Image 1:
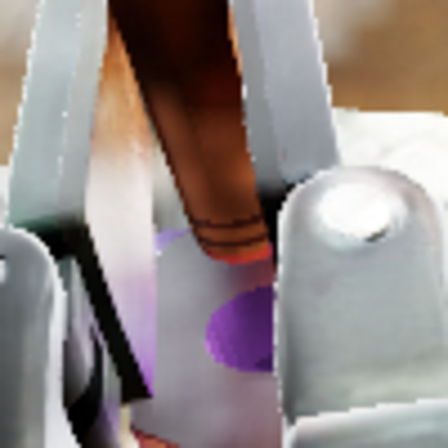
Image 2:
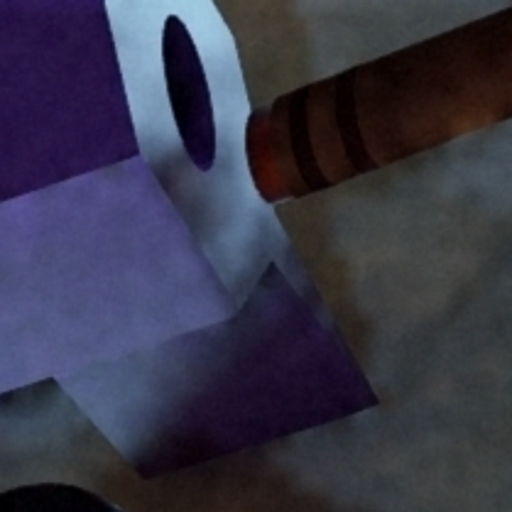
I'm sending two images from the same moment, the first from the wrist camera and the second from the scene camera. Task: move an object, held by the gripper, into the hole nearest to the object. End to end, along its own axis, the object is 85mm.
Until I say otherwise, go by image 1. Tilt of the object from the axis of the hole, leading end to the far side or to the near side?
Far side
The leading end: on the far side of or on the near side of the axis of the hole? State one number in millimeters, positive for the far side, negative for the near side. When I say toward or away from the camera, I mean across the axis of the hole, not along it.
+12.3
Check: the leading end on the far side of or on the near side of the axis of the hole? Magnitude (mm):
Far side, 12.3 mm
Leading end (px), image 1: (245,240)
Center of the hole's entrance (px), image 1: (272,327)
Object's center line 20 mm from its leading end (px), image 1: (222,163)
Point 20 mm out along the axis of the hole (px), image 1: (247,248)
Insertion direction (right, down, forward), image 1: [0.13, 0.57, 0.81]
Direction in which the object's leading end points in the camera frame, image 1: [0.11, 0.53, 0.84]
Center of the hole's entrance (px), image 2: (189,92)
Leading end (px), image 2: (258,158)
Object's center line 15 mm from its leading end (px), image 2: (399,104)
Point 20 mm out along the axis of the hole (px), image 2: (386,24)
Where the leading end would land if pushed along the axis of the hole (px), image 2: (241,164)
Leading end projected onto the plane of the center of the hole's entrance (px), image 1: (248,247)
